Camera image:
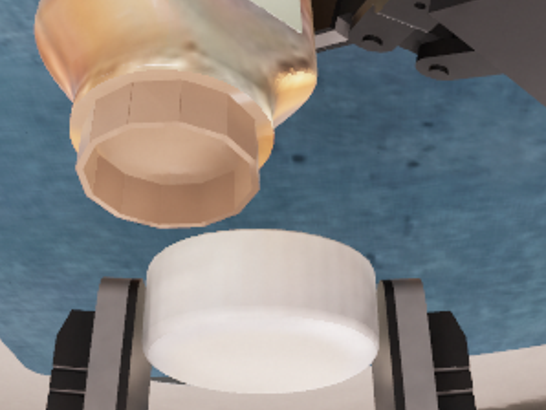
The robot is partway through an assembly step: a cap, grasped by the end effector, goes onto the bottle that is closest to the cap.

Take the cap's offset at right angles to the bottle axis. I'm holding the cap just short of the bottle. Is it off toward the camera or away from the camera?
It's off away from the camera.

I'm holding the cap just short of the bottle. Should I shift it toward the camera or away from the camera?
I should shift it toward the camera.

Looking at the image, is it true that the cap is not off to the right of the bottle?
No

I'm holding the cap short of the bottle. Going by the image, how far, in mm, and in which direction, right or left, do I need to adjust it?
17.6 mm, left

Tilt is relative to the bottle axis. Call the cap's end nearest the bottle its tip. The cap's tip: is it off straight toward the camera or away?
Toward, by 2°.

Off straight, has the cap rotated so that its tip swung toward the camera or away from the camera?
Toward the camera
